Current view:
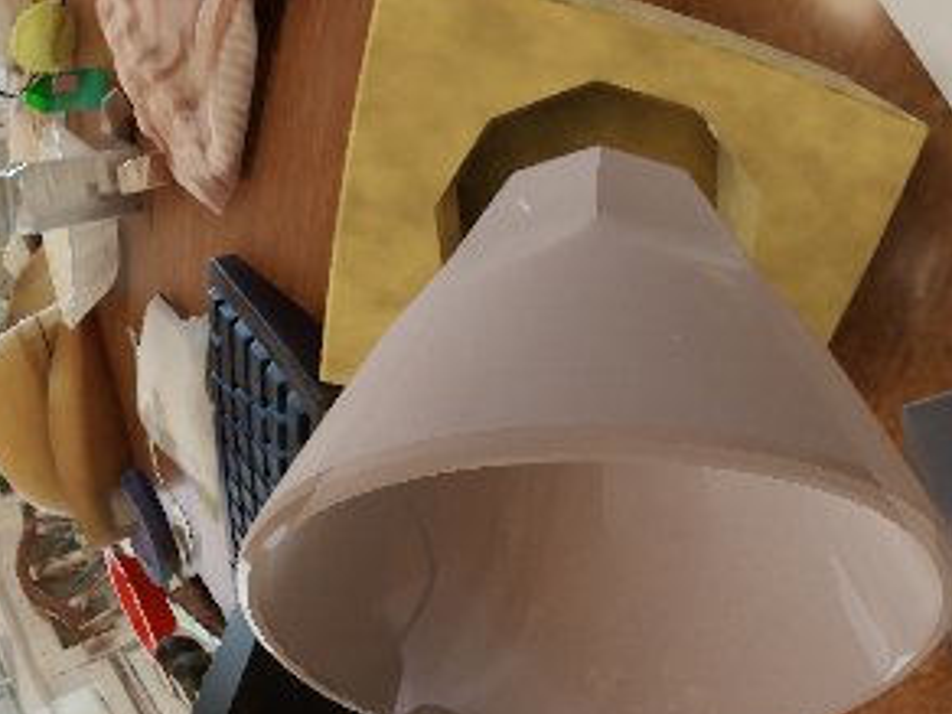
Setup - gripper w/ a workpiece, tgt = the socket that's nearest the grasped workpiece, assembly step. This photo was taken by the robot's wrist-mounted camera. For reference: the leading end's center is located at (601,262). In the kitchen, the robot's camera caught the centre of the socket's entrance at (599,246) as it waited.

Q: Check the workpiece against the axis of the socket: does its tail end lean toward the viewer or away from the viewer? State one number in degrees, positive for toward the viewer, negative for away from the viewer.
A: -7
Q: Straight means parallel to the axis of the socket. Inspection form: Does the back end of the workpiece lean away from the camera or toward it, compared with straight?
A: The back end leans 7° away from the camera.
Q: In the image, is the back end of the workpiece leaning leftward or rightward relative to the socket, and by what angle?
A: Leftward, 6°
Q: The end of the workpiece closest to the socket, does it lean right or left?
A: It leans right.
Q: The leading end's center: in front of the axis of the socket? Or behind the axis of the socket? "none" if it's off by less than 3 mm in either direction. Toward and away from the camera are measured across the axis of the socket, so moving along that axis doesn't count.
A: none
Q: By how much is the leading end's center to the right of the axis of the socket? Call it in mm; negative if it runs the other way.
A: -0.2
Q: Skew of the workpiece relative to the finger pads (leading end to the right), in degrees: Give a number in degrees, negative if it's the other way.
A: 1
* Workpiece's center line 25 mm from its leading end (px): (601,393)
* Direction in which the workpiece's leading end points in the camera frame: [0.01, -0.65, 0.76]
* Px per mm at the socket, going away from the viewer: 6.3
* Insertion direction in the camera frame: [-0.07, -0.53, 0.84]
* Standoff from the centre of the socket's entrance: 5.6 mm
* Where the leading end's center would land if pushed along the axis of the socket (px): (598,244)
